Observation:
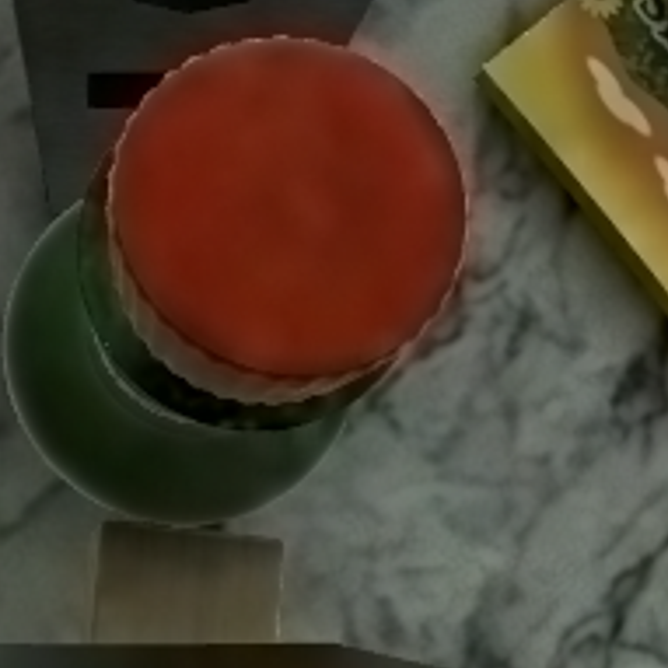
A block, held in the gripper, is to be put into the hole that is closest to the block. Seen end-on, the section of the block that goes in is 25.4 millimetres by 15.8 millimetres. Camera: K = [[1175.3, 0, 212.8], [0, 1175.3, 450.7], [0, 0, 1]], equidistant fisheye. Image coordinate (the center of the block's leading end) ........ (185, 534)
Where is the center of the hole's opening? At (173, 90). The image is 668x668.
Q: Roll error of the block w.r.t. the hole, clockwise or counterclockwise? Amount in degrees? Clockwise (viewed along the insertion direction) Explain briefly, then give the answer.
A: Across its leading end, its midline runs from (95, 524) to (272, 544)
Matched to the hole, that would run from (94, 526) to (274, 542)
So it's rolled about 7° clockwise
So: Clockwise, 7°
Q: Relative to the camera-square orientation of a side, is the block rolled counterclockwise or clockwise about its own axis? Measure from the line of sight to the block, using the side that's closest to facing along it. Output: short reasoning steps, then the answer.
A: Across its leading end, its midline runs from (95, 524) to (272, 544)
Square to the camera, that would run from (94, 526) to (275, 542)
So it's rolled about 11° clockwise
So: Clockwise
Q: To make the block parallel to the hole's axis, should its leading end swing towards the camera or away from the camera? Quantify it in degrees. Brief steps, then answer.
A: If it were straight, the block would be seen about 93° from end-on
It's seen about 82° from end-on
Its rear end leans 93 - 82 = 11° towards the camera, so its leading end points away from the camera
So: Towards, 11°
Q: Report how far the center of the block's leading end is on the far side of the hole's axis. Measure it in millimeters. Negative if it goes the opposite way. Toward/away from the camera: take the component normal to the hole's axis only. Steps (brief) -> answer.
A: Leading end at (185, 534), hole at (173, 90)
Gap along the axis ≈ 65.3 mm
Pushed straight in, it lands at (174, 80)
Its miss has a component of 10.2 px towards the camera
Scale that way ≈ 2.23 px/mm
Offset = 10.2 / 2.23 = 4.6 mm
So: -4.6
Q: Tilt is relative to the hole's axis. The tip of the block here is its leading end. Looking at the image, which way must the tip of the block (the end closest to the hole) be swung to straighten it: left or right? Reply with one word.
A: left
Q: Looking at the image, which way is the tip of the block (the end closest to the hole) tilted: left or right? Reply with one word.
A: right
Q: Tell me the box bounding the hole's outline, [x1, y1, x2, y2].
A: [85, 72, 268, 108]
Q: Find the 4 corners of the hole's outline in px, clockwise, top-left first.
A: (85, 72), (268, 72), (253, 108), (86, 108)
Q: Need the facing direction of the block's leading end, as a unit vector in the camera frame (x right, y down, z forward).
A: [0.08, -0.98, 0.21]
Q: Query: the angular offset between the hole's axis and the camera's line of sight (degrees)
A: 71°
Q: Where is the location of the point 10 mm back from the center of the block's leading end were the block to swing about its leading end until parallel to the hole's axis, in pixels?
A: (187, 606)
